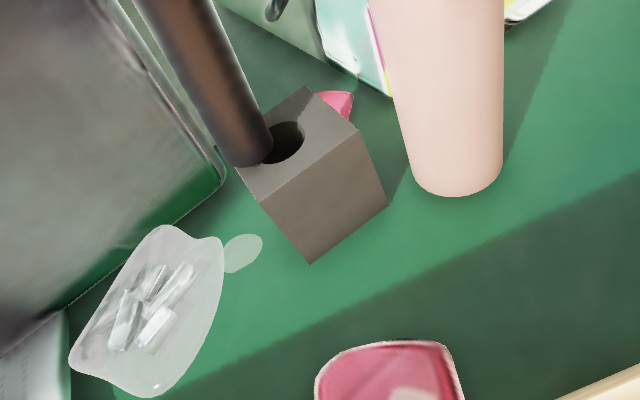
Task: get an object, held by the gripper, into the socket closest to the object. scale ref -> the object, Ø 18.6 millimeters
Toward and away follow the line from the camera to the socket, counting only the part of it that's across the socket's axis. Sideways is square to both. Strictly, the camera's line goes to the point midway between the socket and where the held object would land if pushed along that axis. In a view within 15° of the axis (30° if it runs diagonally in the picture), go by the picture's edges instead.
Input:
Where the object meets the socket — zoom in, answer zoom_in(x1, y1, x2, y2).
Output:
zoom_in(60, 0, 320, 260)
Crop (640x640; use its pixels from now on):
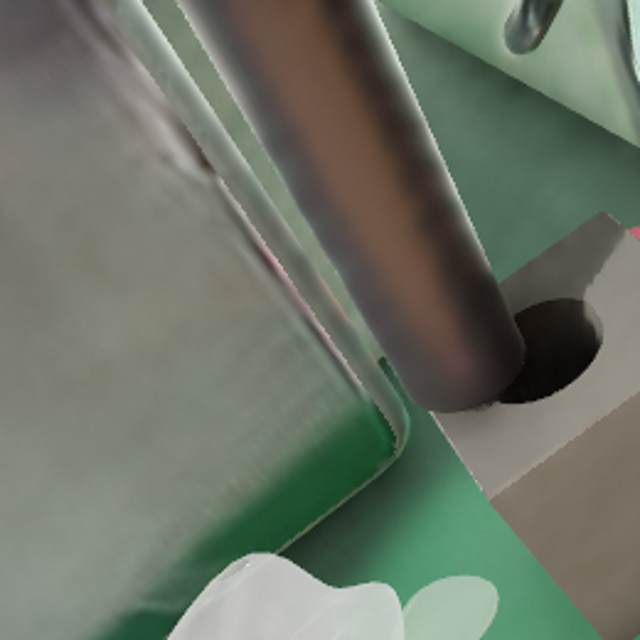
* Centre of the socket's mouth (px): (538, 349)
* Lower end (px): (467, 371)
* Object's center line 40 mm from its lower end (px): (337, 118)
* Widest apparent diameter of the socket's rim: 142 px
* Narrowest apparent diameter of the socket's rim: 88 px
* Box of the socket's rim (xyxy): [475, 298, 603, 404]
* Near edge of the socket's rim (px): (566, 386)
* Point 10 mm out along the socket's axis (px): (507, 300)
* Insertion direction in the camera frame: [0.35, 0.57, 0.74]
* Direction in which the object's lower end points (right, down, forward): [0.25, 0.65, 0.71]
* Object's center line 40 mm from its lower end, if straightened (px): (301, 143)
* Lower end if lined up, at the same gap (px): (533, 341)
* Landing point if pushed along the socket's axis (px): (473, 379)
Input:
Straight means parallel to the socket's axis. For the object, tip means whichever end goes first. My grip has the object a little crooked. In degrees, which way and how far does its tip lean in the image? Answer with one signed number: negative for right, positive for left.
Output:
7°
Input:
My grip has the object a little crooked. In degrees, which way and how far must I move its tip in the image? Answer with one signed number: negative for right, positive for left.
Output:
-7°
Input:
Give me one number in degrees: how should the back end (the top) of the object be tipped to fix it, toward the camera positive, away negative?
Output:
+2°
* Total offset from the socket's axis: 0.0108 m
